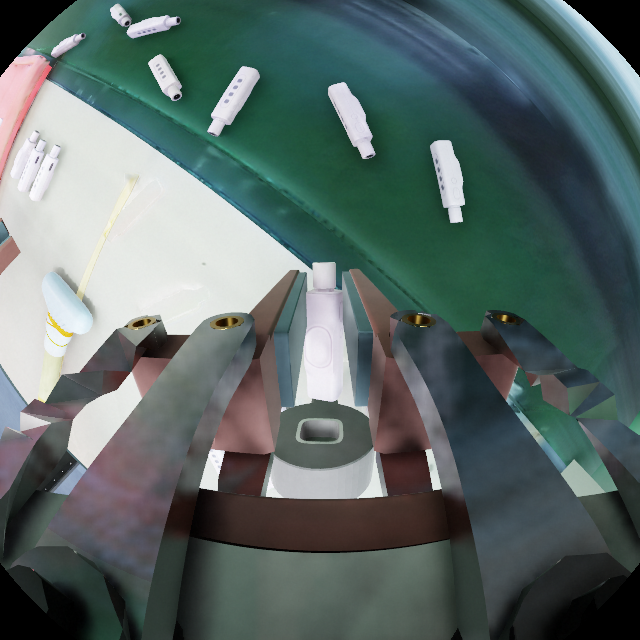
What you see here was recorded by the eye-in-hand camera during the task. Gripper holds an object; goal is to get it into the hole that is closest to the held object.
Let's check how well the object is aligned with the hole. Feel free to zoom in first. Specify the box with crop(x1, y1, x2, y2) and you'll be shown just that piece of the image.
crop(210, 290, 450, 530)
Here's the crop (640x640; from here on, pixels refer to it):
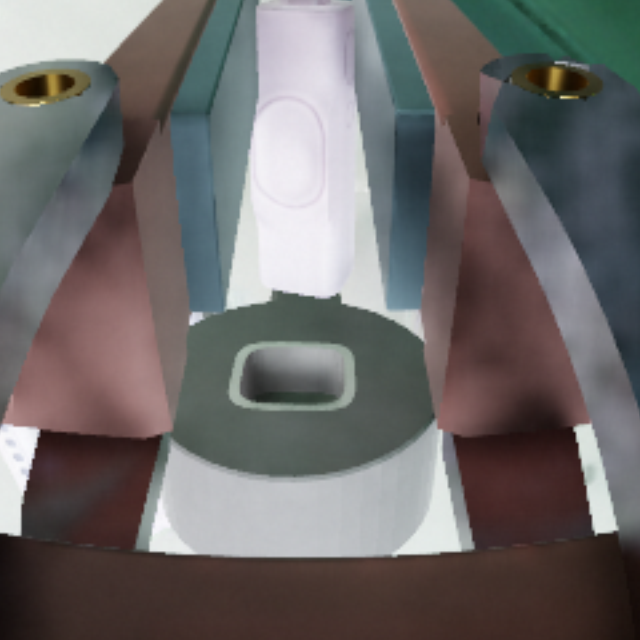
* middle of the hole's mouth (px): [293, 374]
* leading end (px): [307, 277]
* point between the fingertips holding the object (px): [306, 16]
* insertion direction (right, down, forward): [0.02, 0.97, 0.25]
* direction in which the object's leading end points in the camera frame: [0.02, 0.97, 0.25]
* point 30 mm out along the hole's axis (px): [288, 210]
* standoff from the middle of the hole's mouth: 14 mm
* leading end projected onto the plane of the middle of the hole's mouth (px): [308, 344]
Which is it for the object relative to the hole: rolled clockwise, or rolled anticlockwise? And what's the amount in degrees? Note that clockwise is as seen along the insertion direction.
clockwise, 18°
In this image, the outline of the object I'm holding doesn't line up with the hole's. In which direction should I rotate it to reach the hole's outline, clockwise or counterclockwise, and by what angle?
Counterclockwise, 18°.
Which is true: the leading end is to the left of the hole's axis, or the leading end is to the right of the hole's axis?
right
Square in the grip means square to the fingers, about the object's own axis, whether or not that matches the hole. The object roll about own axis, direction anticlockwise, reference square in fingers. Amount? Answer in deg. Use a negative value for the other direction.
-20
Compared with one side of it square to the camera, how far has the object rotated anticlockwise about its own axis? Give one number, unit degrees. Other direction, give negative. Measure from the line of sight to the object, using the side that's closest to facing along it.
-21
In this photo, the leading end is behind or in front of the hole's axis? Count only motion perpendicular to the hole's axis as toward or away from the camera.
behind
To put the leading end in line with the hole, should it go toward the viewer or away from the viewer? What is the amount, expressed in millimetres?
toward, 9 mm
